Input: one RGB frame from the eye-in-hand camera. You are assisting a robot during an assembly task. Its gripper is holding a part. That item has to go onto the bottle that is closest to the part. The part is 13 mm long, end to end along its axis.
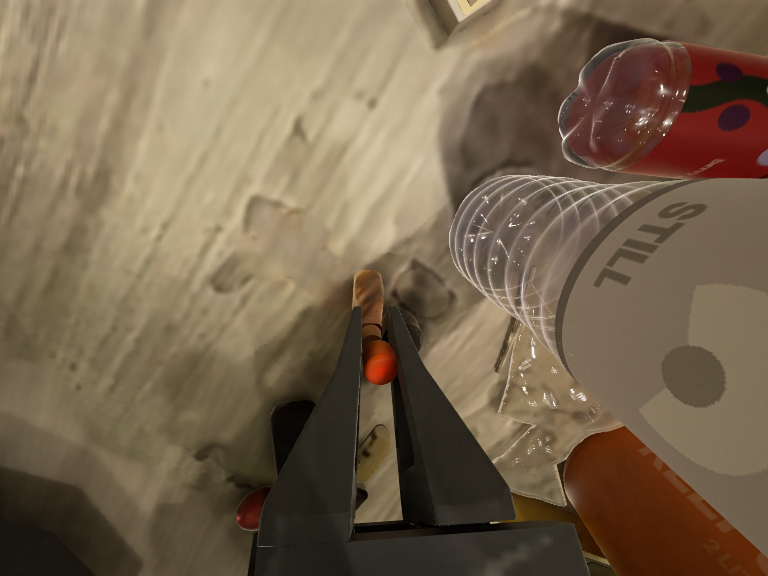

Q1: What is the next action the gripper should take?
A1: Tilt the part's back end 6° away from the camera, pivoting on its leading end. Move the part 2 mm left and 3 mm away from the camera. Then push it straight on.
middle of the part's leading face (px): (377, 354)
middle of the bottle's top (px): (372, 344)
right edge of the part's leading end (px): (393, 351)
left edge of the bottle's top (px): (361, 346)
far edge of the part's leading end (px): (379, 368)
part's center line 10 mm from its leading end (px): (380, 366)
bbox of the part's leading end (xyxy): [361, 339, 393, 368]
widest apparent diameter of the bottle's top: 22 px
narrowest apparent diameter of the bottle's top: 19 px
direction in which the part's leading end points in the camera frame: [-0.10, -0.24, 0.96]
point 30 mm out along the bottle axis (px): (377, 390)
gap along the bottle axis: 12 mm
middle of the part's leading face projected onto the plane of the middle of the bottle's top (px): (375, 338)
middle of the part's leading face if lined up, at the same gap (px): (374, 360)
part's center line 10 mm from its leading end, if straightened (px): (380, 369)
